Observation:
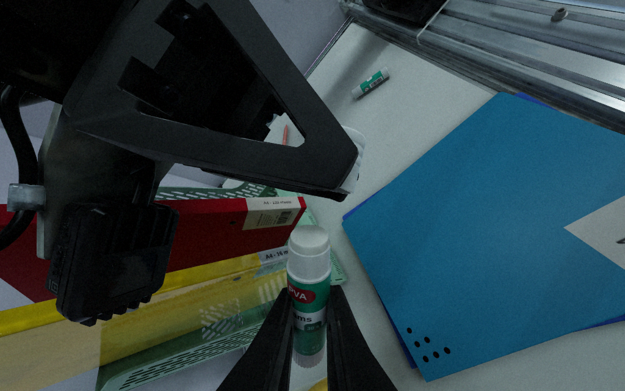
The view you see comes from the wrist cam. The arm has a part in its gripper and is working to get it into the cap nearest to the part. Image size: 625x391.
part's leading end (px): (309, 234)
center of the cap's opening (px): (327, 187)
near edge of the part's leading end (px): (308, 246)
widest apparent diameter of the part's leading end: 40 px
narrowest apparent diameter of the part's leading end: 23 px
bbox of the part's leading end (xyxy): [289, 223, 329, 246]
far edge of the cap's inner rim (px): (326, 189)
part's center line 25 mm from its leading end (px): (308, 280)
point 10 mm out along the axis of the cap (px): (320, 214)
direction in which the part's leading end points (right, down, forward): [0.02, -0.92, -0.40]
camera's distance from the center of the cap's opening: 7.1 cm
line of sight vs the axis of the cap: 83.8 deg
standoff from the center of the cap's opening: 19.0 mm
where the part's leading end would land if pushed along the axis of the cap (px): (321, 188)
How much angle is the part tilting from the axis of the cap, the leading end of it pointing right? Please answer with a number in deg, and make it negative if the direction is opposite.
-10.5
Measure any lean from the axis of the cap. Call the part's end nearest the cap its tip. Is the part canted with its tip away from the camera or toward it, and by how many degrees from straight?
Tip toward the camera, 27.5°
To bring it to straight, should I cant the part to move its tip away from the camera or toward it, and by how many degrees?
Tip away from the camera, 27.5°
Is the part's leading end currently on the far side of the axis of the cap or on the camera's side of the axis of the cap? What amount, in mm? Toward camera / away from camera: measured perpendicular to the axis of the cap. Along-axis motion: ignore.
Unclear from this view: somewhere between 6.0 mm to the camera's side and 9.0 mm to the far side. A closer look or another angle would help.
